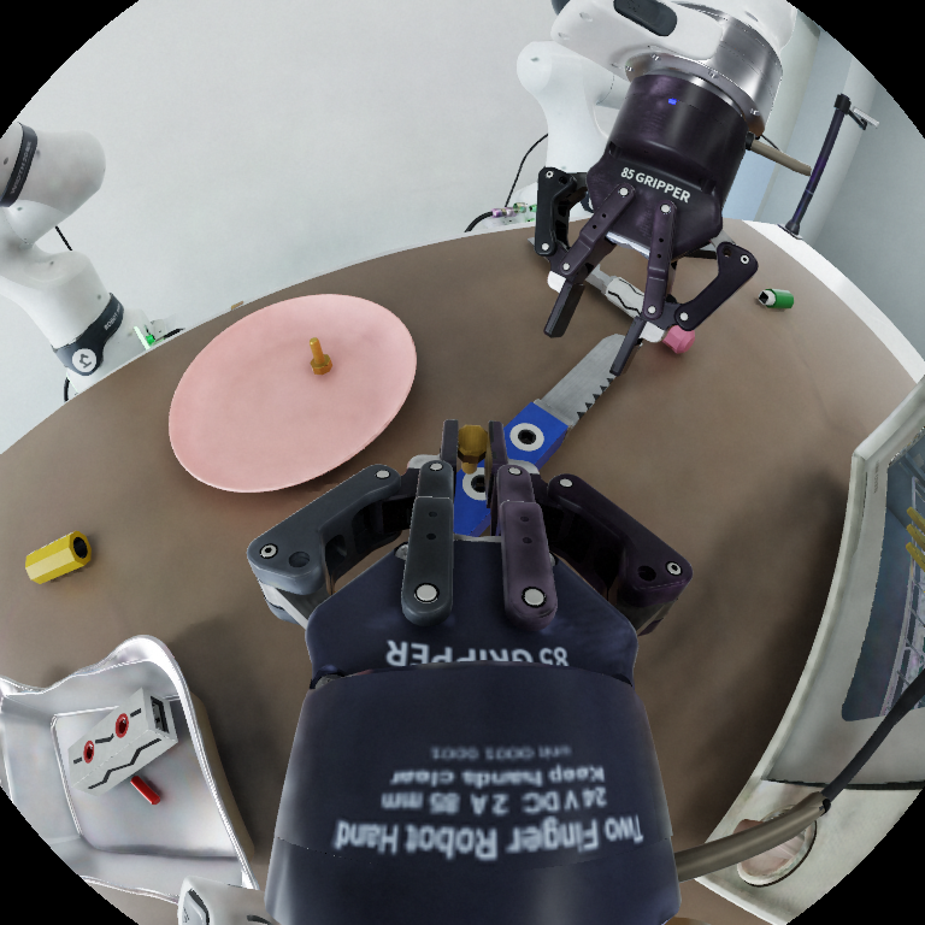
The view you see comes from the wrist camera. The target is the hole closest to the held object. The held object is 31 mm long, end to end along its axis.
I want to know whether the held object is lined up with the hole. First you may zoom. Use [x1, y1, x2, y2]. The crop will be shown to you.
[390, 390, 520, 520]
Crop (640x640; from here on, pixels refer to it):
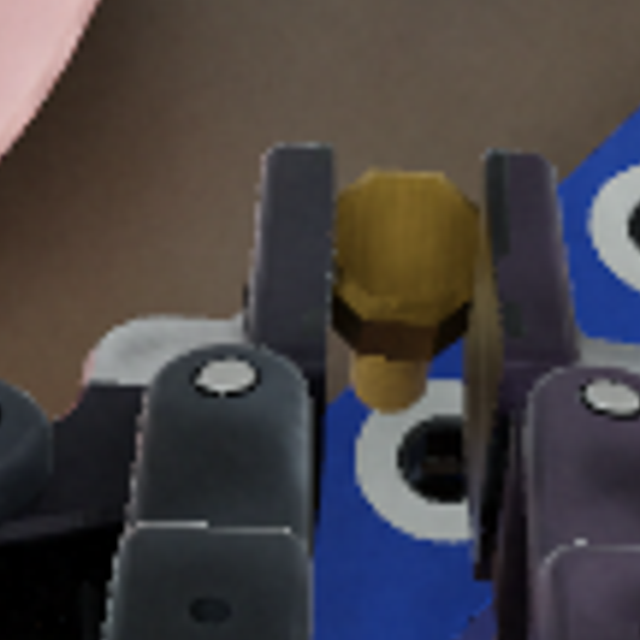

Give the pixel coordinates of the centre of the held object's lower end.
(388, 386)

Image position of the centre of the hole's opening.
(446, 458)

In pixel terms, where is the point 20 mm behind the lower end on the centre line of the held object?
(398, 294)

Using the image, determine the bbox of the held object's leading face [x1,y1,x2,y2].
[353, 355, 424, 419]

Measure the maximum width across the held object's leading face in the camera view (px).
72

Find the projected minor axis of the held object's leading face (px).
64

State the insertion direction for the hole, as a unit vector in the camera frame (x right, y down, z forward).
[-0.02, 0.53, 0.85]

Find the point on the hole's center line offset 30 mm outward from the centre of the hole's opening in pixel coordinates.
(464, 314)

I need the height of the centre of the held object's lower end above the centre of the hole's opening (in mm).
19.4

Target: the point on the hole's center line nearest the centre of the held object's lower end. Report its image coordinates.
(457, 369)

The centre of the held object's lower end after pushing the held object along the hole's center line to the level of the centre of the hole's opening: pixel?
(382, 475)

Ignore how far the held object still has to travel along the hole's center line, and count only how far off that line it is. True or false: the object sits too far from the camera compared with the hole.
False

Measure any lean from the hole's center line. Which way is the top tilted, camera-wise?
Toward the camera.

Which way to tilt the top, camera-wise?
Away from the camera.

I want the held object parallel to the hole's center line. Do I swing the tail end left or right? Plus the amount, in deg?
1.1° left

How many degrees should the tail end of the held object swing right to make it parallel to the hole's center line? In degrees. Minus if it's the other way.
-1.1
